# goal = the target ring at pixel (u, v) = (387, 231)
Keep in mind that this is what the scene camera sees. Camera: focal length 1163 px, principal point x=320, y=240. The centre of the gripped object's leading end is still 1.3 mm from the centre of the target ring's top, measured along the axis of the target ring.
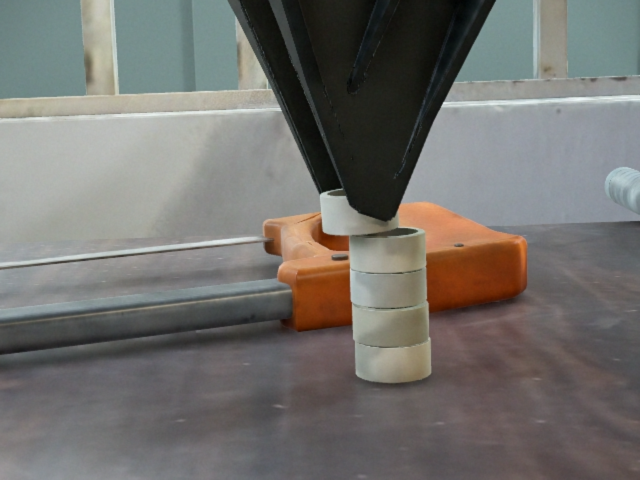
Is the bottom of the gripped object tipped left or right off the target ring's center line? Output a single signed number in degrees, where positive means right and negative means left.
+3.1

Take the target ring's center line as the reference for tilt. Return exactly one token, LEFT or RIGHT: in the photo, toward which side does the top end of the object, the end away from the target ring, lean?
LEFT
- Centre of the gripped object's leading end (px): x=361, y=228
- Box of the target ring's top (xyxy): [349, 226, 425, 237]
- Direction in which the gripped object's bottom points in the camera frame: [0.08, 0.98, 0.16]
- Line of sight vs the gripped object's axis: 81.0°
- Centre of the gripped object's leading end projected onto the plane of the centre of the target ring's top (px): x=361, y=233
